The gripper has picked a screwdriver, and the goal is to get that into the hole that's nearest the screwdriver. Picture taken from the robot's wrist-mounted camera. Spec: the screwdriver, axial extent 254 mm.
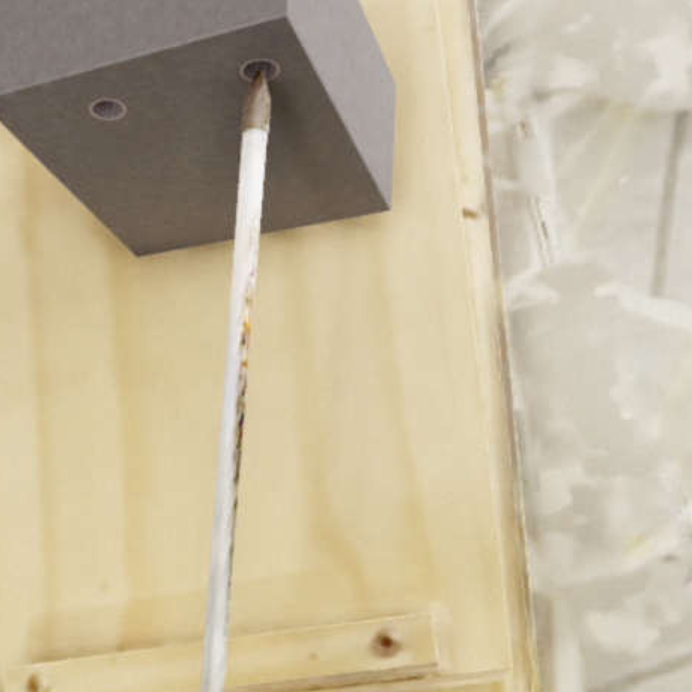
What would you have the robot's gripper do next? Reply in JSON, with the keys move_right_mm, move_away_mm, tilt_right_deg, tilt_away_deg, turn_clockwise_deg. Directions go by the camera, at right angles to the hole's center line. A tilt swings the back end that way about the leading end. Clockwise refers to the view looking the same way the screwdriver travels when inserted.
{"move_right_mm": 0.0, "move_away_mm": 0.4, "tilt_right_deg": 0, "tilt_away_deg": -4, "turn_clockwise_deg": 0}
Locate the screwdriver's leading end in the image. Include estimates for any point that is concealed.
[259, 72]
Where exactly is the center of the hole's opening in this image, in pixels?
[259, 70]
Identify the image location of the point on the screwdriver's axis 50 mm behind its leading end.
[246, 317]
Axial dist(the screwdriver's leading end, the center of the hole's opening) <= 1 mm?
Yes
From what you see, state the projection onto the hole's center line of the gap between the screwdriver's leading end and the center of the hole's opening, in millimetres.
1 mm
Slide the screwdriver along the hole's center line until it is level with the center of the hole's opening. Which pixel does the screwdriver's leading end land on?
[259, 69]
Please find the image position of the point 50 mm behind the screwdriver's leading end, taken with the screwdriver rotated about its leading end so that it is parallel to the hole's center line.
[246, 310]
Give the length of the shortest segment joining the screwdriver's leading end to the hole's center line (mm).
0 mm
